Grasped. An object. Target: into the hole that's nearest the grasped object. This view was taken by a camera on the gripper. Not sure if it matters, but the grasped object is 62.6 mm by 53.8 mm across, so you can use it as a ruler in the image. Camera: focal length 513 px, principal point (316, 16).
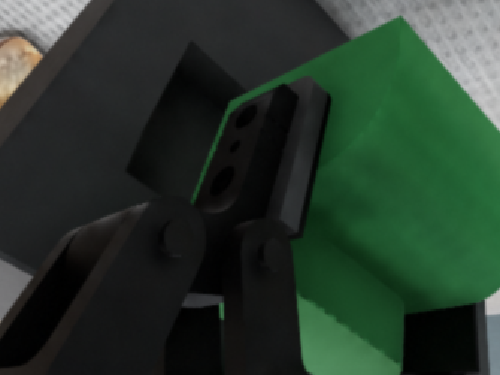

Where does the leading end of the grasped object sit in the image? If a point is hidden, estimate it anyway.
(275, 235)
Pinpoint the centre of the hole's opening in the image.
(229, 152)
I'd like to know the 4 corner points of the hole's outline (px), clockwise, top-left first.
(190, 39), (301, 140), (271, 274), (122, 169)
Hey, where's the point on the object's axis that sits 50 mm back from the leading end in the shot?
(424, 192)
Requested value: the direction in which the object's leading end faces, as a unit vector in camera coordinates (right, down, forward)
[-0.76, 0.42, 0.50]
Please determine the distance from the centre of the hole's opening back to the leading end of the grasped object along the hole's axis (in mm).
20.7 mm
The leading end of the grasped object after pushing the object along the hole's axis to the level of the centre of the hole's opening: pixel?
(226, 248)
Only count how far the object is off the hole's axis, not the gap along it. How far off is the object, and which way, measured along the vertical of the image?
28.5 mm toward the bottom
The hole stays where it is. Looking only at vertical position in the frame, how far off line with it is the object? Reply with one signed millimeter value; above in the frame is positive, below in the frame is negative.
-28.5 mm
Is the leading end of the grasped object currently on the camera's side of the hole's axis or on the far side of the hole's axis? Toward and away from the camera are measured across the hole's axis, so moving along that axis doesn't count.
camera's side
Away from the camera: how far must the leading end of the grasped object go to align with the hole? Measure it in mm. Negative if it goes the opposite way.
11.8
